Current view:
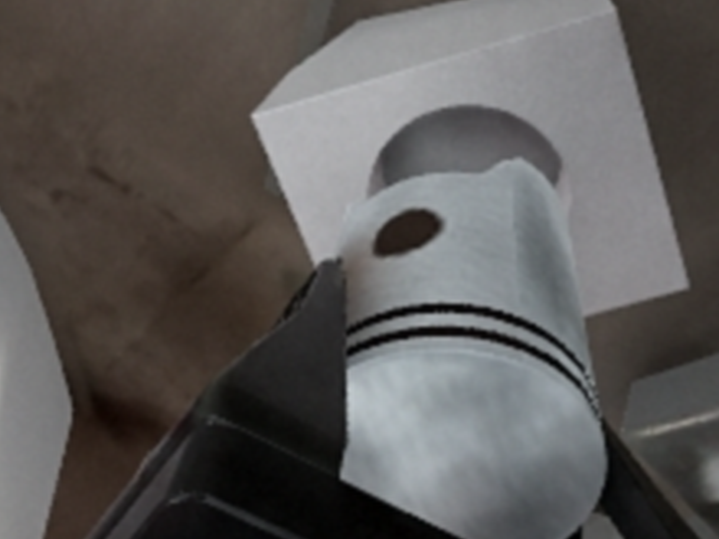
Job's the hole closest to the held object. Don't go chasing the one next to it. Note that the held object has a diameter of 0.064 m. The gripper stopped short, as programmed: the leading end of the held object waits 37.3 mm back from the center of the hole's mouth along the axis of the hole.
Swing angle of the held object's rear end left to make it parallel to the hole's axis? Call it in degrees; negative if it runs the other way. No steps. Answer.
+1
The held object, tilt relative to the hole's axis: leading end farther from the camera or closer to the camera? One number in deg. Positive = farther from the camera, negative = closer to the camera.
-8
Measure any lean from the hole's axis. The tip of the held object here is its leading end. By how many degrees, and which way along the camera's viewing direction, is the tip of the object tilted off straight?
8° toward the camera
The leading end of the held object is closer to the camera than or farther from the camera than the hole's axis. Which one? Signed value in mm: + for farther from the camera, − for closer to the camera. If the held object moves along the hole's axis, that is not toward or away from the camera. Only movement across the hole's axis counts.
-7
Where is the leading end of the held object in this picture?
(456, 238)
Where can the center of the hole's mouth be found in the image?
(469, 201)
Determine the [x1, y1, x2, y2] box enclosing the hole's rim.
[367, 105, 570, 289]
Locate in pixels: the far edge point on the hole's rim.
(462, 289)
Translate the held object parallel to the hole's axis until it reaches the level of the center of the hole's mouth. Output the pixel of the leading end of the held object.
(461, 182)
